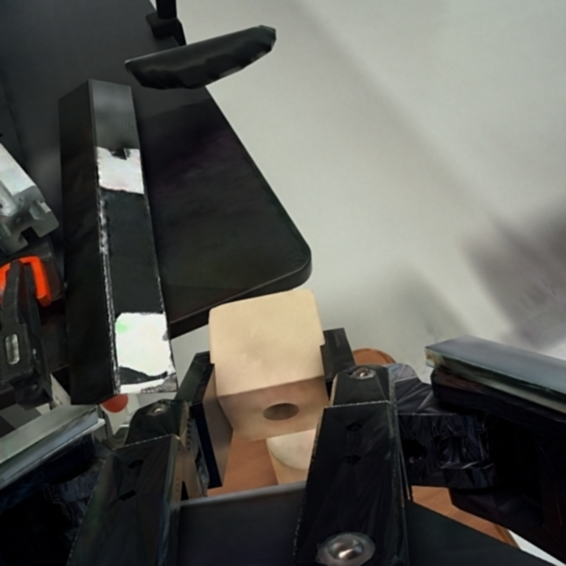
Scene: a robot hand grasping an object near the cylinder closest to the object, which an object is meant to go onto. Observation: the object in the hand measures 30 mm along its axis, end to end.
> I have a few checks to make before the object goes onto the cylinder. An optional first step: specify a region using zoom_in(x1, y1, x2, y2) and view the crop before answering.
zoom_in(140, 300, 380, 540)
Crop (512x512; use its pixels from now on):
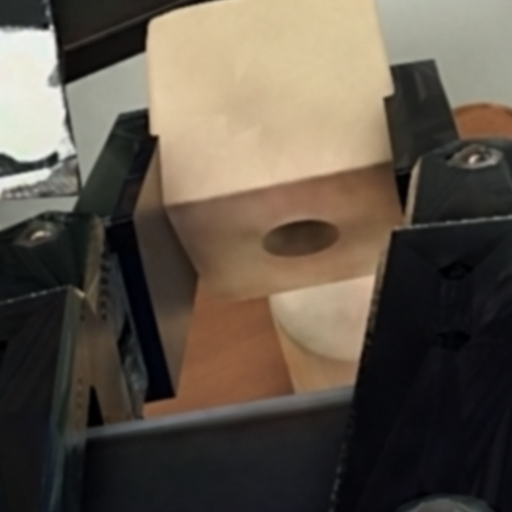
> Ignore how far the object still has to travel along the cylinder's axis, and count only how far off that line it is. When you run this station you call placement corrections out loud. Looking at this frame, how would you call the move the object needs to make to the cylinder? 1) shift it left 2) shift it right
2
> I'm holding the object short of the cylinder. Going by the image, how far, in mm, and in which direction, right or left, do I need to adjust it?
4.7 mm, right
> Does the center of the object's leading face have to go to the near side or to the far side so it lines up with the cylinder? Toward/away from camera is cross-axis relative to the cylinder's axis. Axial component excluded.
Far side
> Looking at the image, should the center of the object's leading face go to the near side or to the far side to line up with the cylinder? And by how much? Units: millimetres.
Far side, 4.5 mm
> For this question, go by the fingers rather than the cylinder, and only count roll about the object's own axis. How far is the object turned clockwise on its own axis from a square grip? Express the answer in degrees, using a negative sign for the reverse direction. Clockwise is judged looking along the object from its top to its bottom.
-0.9
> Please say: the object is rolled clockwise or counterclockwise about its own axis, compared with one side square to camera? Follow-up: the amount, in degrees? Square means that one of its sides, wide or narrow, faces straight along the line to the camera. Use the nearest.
Clockwise, 9.9°
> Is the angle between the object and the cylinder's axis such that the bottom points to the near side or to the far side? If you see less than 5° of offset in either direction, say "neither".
neither
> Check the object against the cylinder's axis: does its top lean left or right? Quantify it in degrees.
Left, 4.0°
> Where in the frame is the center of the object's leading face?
(305, 194)
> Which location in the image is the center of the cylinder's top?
(350, 274)
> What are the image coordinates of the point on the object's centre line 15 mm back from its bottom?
(287, 142)
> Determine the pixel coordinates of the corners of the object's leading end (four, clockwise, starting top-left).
(194, 128), (393, 90), (429, 266), (209, 308)
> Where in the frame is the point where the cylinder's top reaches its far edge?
(336, 196)
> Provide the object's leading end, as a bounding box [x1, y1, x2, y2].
[194, 90, 429, 308]
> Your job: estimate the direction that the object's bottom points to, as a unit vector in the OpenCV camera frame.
[0.16, 0.60, 0.78]
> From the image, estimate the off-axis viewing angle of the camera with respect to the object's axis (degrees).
28.1°
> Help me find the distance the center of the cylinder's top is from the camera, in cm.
21.3 cm
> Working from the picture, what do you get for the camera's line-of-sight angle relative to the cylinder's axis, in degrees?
22.9°
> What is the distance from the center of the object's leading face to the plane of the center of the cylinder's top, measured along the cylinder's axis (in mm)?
41.0 mm
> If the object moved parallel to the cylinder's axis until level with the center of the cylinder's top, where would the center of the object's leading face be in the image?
(327, 304)
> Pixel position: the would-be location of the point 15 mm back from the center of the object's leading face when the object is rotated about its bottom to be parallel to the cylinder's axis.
(295, 142)
